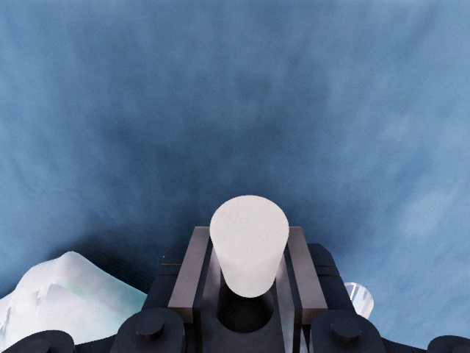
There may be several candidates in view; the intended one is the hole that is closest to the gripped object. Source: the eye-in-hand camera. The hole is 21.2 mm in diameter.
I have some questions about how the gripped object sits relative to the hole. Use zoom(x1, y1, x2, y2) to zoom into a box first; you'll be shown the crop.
zoom(100, 103, 350, 353)
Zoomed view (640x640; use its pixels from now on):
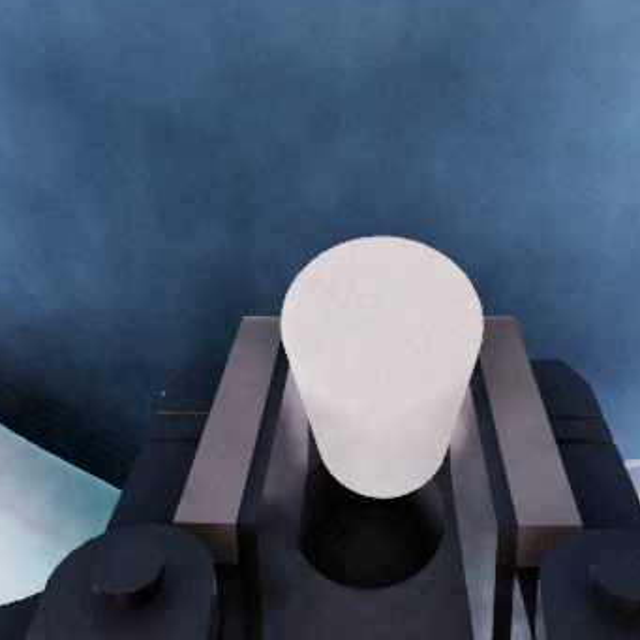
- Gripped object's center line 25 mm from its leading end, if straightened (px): (380, 291)
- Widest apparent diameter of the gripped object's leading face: 131 px
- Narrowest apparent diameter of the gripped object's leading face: 123 px
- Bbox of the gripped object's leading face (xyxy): [317, 376, 448, 500]

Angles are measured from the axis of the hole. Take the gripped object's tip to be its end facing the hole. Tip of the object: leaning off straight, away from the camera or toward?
Away

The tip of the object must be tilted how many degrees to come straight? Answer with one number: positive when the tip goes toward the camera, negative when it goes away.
+10.3°
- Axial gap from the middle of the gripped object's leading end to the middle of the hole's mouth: 0.020 m
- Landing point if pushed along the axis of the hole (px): (383, 524)
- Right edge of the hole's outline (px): (445, 512)
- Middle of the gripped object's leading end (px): (382, 435)

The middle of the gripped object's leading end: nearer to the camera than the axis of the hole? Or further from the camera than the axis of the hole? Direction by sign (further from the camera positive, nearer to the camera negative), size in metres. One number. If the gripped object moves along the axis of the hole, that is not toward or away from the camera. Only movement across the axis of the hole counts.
-0.002

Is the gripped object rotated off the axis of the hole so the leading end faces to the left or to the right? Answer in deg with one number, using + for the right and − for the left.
0.0
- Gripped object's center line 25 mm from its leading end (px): (381, 326)

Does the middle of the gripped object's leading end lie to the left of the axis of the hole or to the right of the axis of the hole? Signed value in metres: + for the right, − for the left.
0.002

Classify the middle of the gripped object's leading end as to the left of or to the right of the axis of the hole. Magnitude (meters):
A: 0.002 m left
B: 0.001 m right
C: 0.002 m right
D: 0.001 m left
C
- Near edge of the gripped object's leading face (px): (384, 500)
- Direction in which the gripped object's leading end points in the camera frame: [0.04, 0.65, 0.76]
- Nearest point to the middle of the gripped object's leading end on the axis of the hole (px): (365, 423)
